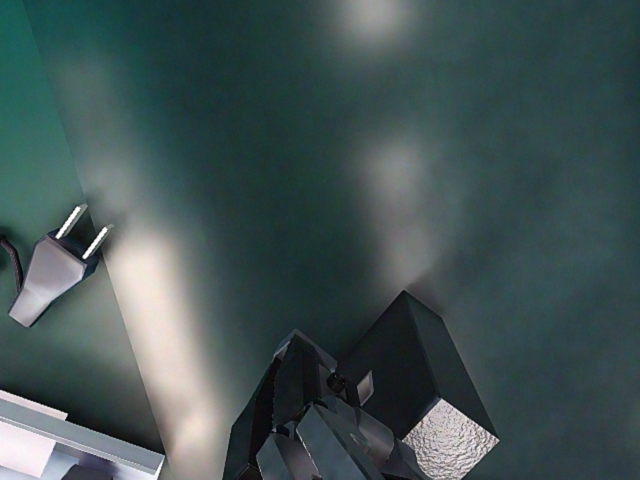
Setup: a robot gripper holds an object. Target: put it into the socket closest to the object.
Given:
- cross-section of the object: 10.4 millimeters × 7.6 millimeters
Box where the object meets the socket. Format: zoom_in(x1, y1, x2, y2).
zoom_in(230, 310, 390, 470)
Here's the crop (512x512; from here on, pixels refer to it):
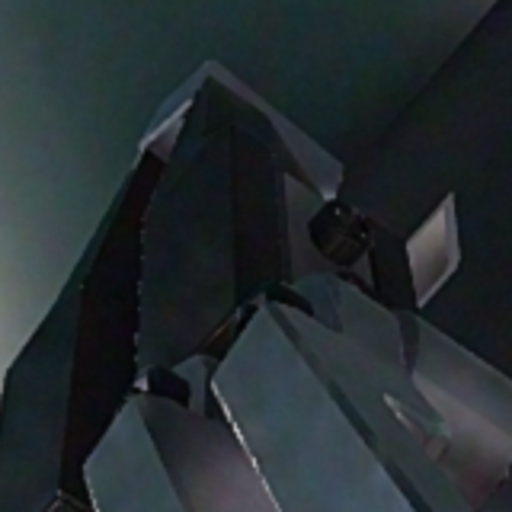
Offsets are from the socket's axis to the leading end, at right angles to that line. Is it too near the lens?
Yes
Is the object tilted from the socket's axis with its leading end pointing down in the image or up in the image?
down
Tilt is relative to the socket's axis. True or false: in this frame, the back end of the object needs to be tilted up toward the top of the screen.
False
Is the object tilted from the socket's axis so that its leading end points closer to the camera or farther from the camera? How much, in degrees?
closer, 1 degree
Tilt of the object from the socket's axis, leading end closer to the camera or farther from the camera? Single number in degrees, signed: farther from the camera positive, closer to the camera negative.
-1
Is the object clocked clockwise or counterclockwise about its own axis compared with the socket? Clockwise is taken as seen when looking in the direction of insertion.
clockwise
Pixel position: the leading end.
(310, 215)
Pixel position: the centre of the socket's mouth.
(404, 284)
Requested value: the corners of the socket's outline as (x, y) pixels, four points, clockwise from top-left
(443, 208), (449, 267), (363, 363), (362, 299)
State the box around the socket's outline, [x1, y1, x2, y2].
[362, 208, 449, 363]
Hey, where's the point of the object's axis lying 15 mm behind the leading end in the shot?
(205, 130)
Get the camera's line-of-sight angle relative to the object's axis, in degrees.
74 degrees
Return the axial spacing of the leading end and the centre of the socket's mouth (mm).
13.7 mm
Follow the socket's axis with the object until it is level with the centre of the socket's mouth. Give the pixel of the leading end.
(410, 285)
